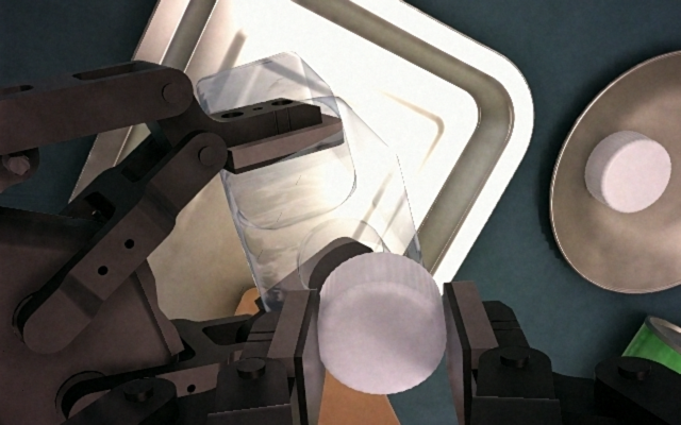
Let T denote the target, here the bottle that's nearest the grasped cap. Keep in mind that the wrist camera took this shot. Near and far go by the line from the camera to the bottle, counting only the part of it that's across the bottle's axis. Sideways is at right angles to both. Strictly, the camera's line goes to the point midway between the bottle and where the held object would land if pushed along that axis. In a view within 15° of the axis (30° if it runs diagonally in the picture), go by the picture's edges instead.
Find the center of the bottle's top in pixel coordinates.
x=340, y=258
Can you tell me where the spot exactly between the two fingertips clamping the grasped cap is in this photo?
x=383, y=336
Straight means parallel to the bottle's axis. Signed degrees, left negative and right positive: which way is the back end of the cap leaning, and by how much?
-14°
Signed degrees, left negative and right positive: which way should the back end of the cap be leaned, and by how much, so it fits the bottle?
+14°
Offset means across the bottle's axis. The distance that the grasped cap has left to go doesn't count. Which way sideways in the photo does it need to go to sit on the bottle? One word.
left
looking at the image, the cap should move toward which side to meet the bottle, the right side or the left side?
the left side
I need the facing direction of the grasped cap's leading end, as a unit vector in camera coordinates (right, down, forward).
[0.04, -0.39, 0.92]
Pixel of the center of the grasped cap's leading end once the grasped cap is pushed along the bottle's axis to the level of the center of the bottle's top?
x=351, y=257
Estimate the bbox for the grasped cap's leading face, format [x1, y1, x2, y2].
[318, 250, 442, 359]
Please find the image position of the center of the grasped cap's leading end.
x=380, y=306
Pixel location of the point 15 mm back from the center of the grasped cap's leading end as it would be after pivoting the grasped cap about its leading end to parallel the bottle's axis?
x=399, y=340
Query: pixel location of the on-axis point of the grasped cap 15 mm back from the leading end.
x=380, y=341
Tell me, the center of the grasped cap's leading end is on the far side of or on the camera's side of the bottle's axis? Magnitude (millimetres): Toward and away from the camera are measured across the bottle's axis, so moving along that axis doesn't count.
Far side, 1.6 mm
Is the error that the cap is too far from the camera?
Yes
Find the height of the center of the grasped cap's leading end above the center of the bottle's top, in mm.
27.0 mm
